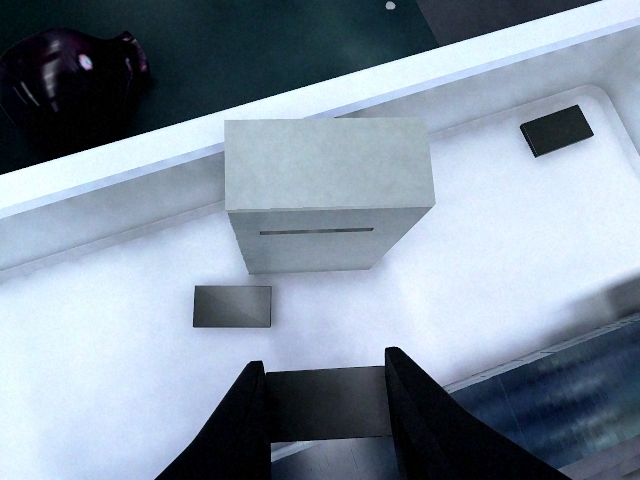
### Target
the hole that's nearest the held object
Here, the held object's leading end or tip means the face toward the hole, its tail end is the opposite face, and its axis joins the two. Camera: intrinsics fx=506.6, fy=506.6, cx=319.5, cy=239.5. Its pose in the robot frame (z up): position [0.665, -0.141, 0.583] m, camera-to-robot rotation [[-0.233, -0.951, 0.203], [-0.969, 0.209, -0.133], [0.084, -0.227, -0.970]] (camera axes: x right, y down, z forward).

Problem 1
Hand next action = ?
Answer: Twist the held object 5° clockwise, as seen from its tail end. Shift the held object 6.2 mm away from the camera. Then push it straight in.
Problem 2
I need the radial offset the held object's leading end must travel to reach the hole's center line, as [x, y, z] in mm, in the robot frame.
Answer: [0.0, -0.1, -6.2]
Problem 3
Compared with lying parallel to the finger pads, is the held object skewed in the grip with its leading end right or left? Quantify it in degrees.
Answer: 2° right
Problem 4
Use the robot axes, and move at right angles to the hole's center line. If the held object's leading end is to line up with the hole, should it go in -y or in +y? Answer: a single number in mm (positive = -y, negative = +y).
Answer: +0.1
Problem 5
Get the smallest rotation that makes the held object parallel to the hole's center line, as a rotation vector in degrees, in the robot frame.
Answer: [0, -1, 0]
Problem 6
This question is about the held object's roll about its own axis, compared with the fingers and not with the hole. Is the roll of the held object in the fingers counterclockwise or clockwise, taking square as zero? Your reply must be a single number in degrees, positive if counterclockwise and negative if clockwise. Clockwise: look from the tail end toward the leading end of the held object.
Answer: +1
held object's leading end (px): (326,368)
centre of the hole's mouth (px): (317,231)
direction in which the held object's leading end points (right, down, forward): [-0.06, -0.97, 0.24]
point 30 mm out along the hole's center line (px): (323,350)
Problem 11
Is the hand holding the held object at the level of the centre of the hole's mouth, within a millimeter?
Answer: no
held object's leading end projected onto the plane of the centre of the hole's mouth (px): (318,225)
